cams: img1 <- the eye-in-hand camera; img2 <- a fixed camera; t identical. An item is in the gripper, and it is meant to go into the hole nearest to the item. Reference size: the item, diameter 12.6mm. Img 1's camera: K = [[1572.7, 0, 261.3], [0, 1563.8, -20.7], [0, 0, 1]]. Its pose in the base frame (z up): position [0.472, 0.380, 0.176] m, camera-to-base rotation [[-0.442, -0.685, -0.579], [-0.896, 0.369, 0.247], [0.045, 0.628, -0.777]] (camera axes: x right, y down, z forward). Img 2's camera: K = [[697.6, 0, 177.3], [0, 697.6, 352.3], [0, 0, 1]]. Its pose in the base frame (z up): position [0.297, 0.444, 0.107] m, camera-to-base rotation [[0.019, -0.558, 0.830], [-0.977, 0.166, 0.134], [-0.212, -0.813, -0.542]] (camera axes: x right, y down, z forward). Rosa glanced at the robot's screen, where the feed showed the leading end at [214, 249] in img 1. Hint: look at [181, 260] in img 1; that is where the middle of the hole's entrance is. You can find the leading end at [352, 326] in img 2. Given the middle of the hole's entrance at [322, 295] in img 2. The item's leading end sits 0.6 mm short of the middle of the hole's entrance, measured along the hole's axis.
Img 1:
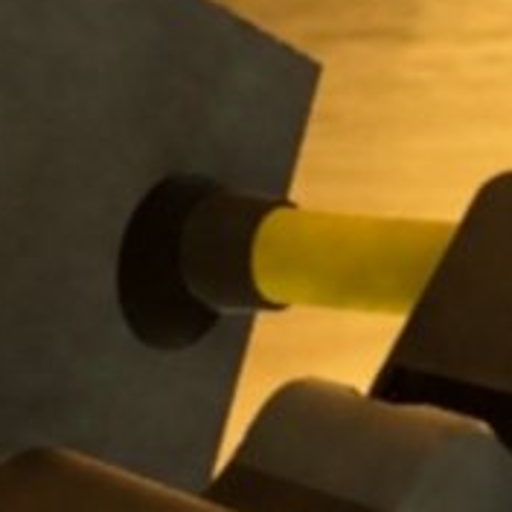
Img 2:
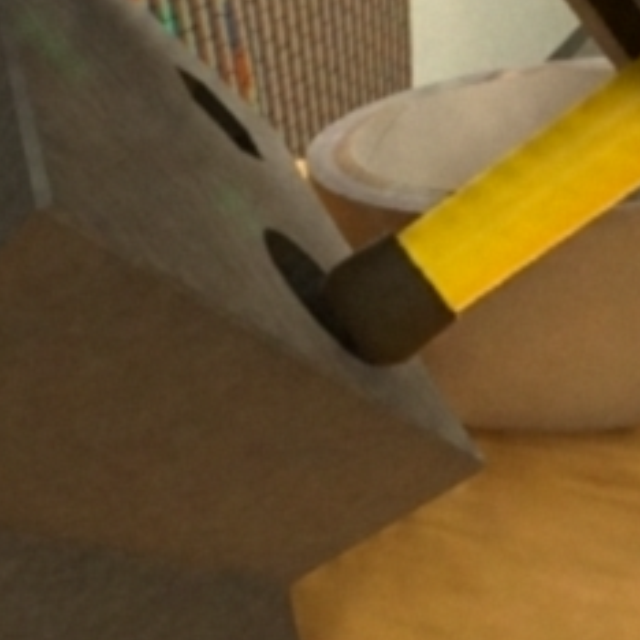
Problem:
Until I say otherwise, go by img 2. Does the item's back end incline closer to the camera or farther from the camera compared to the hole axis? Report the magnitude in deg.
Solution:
Farther, 4°
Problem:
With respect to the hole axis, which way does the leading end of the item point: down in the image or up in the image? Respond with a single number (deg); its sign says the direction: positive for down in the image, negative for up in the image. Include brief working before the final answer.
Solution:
Leading end at [352, 326]
20 mm back along its center line: [526, 202]
If it were straight, that would be at [524, 196]
The difference has a component of 7.0 px down in the image
At about 10.73 px/mm, that's 7.0 / 10.73 = 0.7 mm
Its back end leans asin(0.7 / 20) = 2° that way, so its leading end points up in the image
Answer: -2
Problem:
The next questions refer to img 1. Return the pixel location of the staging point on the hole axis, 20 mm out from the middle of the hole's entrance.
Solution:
[337, 293]
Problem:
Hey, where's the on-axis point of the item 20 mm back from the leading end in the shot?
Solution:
[372, 263]
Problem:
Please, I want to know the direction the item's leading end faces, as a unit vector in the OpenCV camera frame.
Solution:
[-0.78, 0.04, 0.63]
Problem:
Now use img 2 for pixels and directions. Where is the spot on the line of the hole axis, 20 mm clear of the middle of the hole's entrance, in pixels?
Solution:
[486, 163]
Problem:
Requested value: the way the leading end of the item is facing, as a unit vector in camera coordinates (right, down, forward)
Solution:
[-0.74, 0.58, 0.34]
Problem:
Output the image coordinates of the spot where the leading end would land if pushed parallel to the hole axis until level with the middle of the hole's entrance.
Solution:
[348, 329]
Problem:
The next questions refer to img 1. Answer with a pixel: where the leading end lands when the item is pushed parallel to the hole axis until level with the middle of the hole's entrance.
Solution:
[210, 248]
